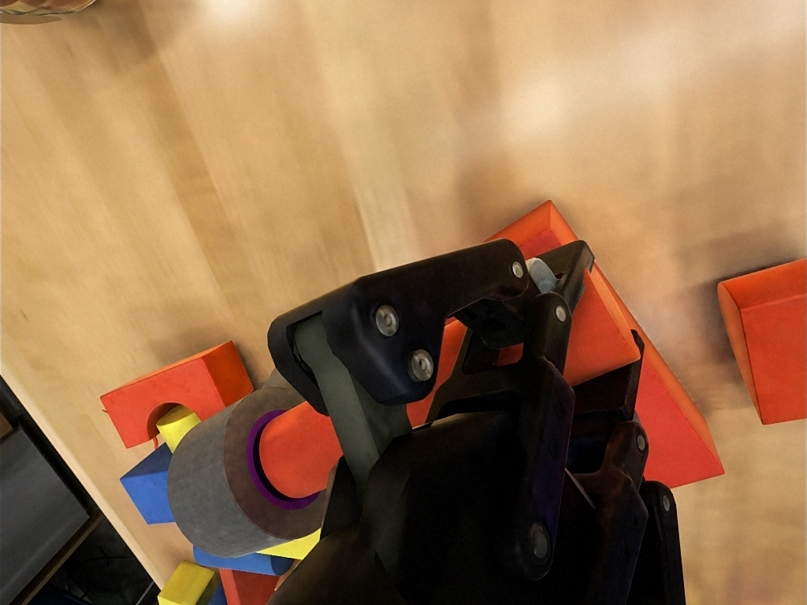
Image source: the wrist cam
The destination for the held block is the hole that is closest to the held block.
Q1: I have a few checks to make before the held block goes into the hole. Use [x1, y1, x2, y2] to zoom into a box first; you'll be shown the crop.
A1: [120, 225, 500, 605]
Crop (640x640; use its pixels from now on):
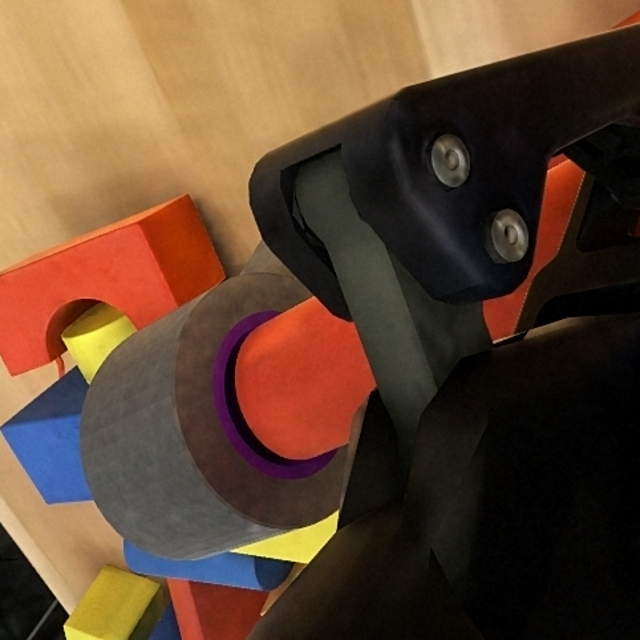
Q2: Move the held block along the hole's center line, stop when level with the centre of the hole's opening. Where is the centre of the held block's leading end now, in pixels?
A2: (284, 391)
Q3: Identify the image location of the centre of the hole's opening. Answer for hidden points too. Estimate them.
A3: (285, 391)
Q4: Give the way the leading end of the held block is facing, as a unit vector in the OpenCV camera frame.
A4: [-0.78, 0.45, 0.43]
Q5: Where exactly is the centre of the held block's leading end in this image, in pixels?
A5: (290, 388)
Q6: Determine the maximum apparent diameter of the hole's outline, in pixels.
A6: 146
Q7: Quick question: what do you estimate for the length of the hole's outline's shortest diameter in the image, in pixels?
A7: 112
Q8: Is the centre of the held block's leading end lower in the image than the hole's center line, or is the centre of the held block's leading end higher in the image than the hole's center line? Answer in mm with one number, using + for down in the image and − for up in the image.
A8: 0
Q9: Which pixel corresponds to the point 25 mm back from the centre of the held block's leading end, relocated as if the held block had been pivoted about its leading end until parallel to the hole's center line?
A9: (353, 360)
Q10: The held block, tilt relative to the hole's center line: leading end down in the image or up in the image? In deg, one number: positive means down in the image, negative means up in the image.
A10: 1
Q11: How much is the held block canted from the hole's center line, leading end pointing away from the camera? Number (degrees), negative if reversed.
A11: -4
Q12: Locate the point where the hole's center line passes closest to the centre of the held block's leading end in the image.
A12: (290, 389)
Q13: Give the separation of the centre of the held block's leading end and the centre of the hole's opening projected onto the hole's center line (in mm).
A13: 2
